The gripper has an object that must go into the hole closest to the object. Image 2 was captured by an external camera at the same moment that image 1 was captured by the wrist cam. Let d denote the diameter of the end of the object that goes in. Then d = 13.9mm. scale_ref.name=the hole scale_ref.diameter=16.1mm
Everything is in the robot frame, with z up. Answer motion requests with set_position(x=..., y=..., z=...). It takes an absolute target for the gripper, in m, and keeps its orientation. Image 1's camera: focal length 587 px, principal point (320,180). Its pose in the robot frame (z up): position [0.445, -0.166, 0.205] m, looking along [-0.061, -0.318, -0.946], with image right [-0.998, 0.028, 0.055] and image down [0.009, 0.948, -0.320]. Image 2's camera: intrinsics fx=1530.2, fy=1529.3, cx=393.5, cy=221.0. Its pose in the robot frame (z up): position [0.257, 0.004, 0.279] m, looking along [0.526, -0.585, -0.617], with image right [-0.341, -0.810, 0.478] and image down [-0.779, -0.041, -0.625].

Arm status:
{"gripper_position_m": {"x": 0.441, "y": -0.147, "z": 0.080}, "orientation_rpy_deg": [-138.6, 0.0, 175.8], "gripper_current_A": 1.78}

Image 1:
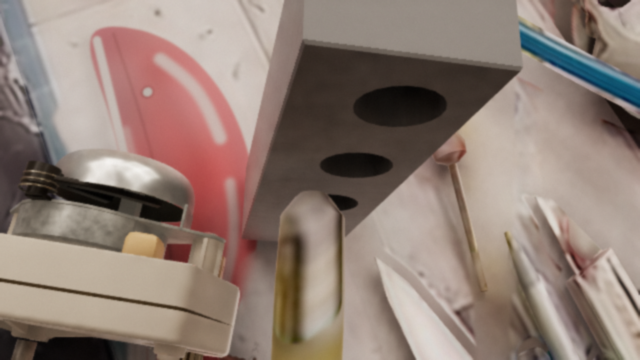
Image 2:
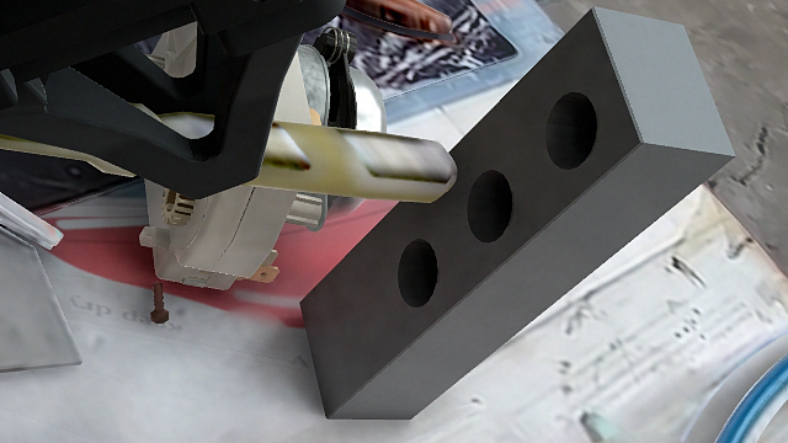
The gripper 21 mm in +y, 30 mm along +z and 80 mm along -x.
set_position(x=0.361, y=-0.126, z=0.110)
